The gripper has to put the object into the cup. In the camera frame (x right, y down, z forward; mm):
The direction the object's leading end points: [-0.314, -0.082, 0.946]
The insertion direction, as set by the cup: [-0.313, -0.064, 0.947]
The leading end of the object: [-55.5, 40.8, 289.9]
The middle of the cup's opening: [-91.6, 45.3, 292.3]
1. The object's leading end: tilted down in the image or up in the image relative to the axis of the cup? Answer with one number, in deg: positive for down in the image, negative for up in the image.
-1.0
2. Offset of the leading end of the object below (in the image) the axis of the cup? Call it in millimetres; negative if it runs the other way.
-4.7
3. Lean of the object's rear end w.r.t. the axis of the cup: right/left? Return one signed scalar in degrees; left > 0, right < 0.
-0.1
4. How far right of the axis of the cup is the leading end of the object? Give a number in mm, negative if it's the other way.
33.6
